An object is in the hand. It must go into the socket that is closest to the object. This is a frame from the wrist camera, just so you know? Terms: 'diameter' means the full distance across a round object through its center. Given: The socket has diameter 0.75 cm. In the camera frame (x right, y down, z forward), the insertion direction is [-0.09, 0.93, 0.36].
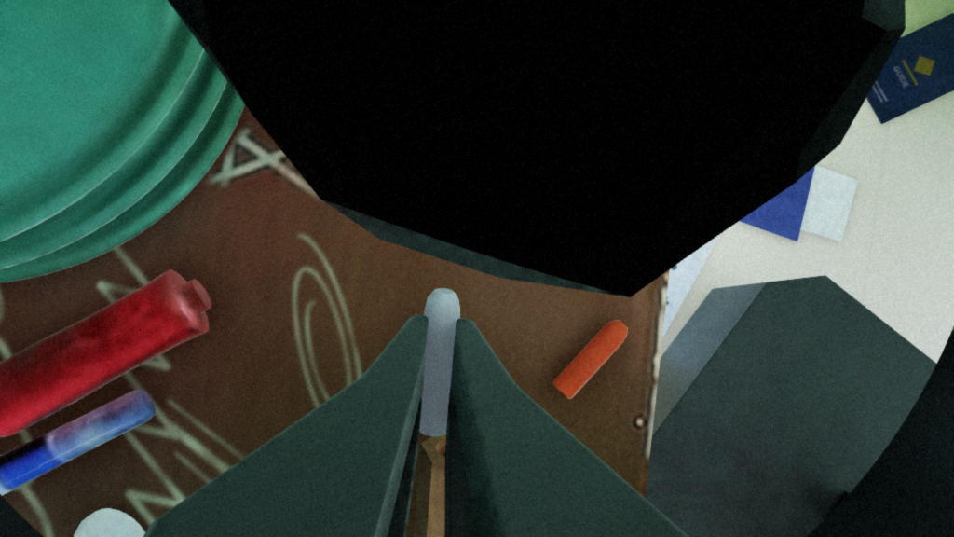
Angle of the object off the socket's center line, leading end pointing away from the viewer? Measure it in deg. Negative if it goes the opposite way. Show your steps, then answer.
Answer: Leading end at (433, 429)
20 mm back along its center line: (440, 332)
If it were straight, that would be at (440, 337)
The difference has a component of 6.2 px away from the viewer
At about 2.44 px/mm, that's 6.2 / 2.44 = 2.5 mm
Its back end leans asin(2.5 / 20) = 7° that way, so its leading end points toward the viewer
Answer: -7

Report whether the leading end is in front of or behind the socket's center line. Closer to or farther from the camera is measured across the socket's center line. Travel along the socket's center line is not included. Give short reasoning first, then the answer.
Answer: Leading end at (433, 429), socket at (454, 448)
Gap along the axis ≈ 8.3 mm
Pushed straight in, it lands at (430, 465)
Its miss has a component of 18.6 px toward the viewer
Scale that way ≈ 3.02 px/mm
Offset = 18.6 / 3.02 = 6.2 mm
Answer: in front
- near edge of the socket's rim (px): (453, 459)
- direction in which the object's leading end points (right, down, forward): [-0.08, 0.97, 0.24]
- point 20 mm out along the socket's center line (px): (461, 362)
